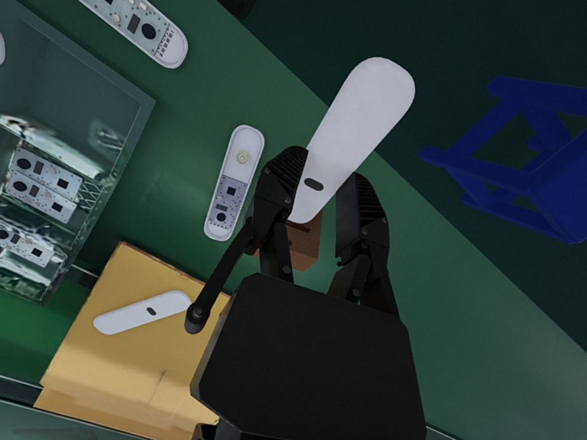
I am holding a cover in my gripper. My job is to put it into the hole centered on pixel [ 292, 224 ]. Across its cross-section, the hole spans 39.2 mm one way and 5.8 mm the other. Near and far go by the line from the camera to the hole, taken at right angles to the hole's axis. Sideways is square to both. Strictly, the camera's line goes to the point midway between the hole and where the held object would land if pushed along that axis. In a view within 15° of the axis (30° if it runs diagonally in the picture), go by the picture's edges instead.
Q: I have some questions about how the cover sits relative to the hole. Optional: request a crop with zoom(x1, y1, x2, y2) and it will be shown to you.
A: zoom(230, 80, 400, 250)
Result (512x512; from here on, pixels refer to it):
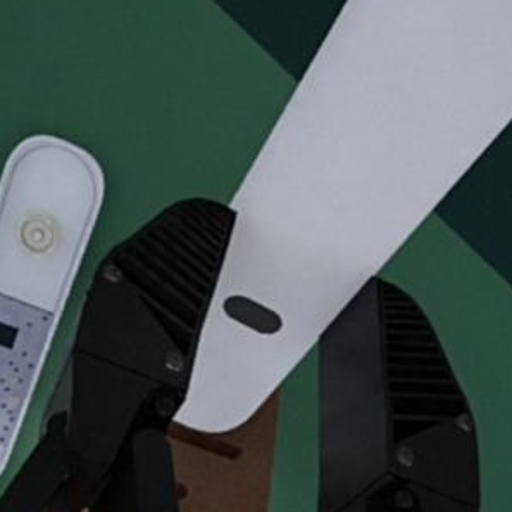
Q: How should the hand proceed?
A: Twist the cover 6 degrees counterclockwise, as seen from its rear end. Move the cover 7 mm right. Then guide it straight in.
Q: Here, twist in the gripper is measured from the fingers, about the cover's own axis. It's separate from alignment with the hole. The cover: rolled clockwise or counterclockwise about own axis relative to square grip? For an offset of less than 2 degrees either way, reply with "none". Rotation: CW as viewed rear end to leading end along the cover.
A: clockwise
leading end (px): (175, 417)
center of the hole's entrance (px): (189, 436)
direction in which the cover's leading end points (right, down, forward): [-0.38, 0.49, 0.79]
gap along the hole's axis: 4 mm
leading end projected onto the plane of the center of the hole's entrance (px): (171, 423)
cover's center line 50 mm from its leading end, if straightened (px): (239, 326)
